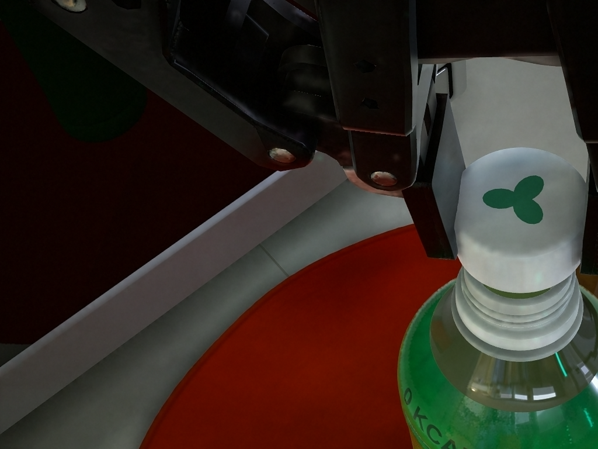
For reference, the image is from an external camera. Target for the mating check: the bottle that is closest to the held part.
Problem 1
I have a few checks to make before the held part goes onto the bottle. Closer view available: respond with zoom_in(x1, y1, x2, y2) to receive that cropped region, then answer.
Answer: zoom_in(378, 150, 598, 370)
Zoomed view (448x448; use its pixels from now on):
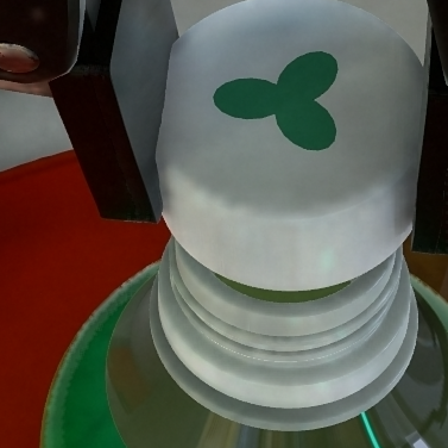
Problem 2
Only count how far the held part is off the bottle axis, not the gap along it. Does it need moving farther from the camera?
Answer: No.
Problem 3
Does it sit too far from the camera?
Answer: Yes.
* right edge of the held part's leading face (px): (427, 181)
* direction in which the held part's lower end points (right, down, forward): [0.25, 0.54, 0.80]
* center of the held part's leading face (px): (288, 178)
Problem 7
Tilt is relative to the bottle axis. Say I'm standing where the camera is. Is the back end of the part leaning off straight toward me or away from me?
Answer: Toward
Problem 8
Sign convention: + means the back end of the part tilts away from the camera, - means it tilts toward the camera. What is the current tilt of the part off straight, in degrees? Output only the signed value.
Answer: -5.5
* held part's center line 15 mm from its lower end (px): (284, 106)
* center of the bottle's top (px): (284, 225)
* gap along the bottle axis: 4.4 mm
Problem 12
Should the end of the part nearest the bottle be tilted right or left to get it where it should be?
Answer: left
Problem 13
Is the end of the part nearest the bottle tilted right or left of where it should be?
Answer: right
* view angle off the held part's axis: 31.5 degrees
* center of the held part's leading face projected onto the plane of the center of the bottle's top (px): (287, 200)
